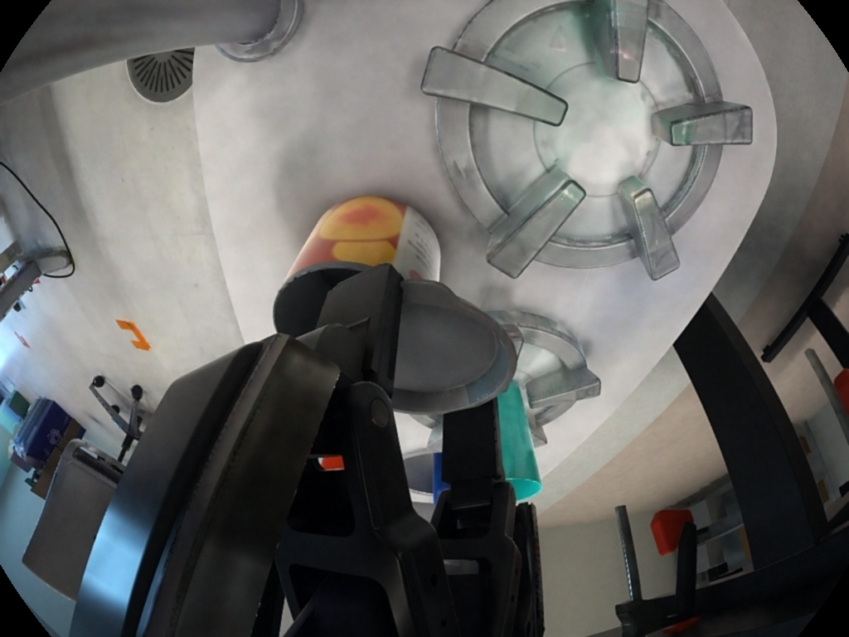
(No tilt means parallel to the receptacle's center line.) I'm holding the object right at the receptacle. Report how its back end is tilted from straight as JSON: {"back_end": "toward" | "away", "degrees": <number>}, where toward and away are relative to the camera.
{"back_end": "away", "degrees": 4}
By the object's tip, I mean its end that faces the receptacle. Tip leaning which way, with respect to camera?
Toward the camera.
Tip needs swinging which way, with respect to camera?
Away from the camera.
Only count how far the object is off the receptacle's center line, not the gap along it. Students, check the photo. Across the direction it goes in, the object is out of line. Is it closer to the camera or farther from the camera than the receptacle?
Closer
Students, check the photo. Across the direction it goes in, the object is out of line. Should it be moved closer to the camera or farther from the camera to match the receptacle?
Farther
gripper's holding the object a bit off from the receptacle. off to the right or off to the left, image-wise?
to the right
